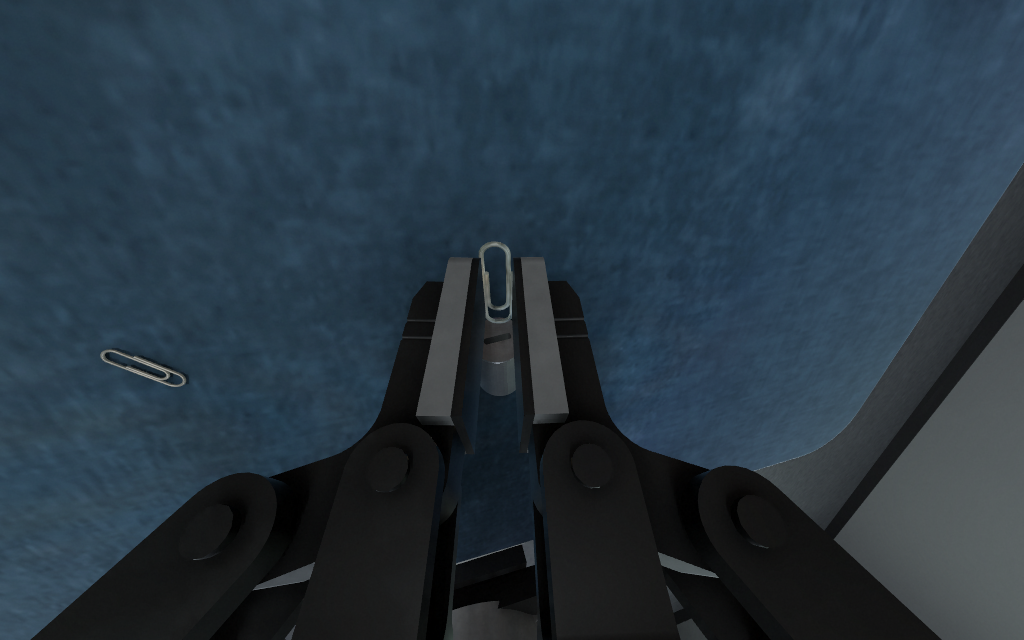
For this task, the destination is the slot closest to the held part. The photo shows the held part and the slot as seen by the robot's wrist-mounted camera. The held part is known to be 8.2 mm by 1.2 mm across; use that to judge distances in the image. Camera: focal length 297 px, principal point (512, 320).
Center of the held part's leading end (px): (499, 322)
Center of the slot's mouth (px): (497, 338)
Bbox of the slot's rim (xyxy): [483, 332, 512, 345]
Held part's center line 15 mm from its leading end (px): (498, 286)
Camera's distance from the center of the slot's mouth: 10.2 cm
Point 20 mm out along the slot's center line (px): (494, 300)
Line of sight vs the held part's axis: 37°
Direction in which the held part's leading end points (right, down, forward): [-0.01, 0.61, 0.79]
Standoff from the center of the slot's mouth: 1.5 cm
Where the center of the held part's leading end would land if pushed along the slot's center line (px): (500, 350)

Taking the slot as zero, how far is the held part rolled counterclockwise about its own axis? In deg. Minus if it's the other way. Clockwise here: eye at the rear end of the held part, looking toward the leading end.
-15

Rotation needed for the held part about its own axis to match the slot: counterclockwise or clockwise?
Counterclockwise

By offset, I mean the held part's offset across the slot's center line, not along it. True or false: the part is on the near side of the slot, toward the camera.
True

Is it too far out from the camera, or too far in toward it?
Too far in toward the camera, 5 mm.
